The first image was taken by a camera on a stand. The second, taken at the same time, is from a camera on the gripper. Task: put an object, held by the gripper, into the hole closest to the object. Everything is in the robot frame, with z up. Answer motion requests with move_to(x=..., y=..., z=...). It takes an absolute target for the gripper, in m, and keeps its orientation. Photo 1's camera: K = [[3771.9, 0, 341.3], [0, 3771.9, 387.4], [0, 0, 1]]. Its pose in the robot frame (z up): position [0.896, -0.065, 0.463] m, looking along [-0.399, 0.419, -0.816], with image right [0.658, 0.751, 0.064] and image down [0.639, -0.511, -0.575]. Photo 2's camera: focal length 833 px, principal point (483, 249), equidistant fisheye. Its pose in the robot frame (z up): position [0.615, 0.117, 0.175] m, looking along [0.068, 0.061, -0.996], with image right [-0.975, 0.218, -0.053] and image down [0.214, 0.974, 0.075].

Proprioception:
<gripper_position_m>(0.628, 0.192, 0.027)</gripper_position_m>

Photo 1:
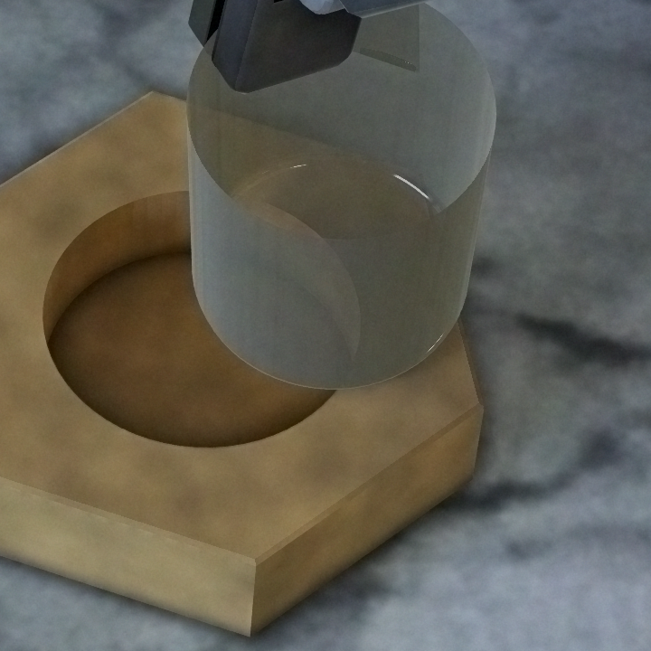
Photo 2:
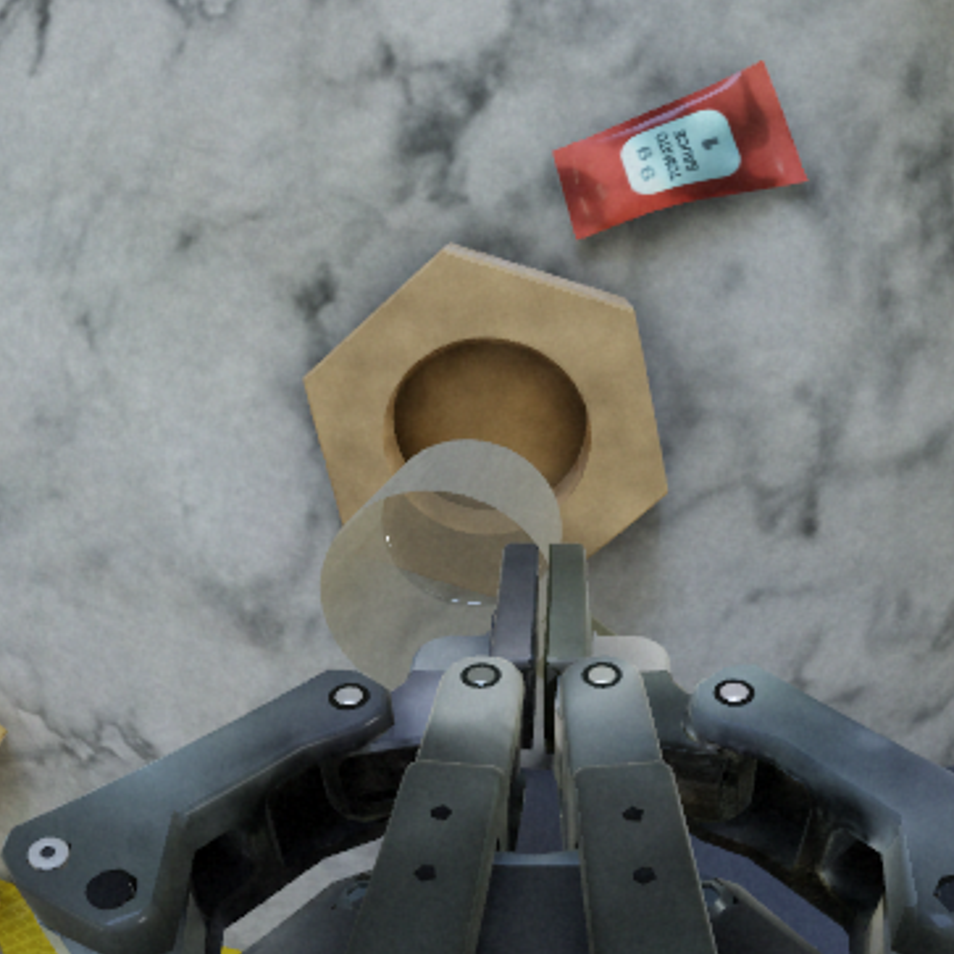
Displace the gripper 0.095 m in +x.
move_to(x=0.723, y=0.192, z=0.027)
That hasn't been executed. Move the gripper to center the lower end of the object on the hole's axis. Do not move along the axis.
move_to(x=0.620, y=0.172, z=0.027)
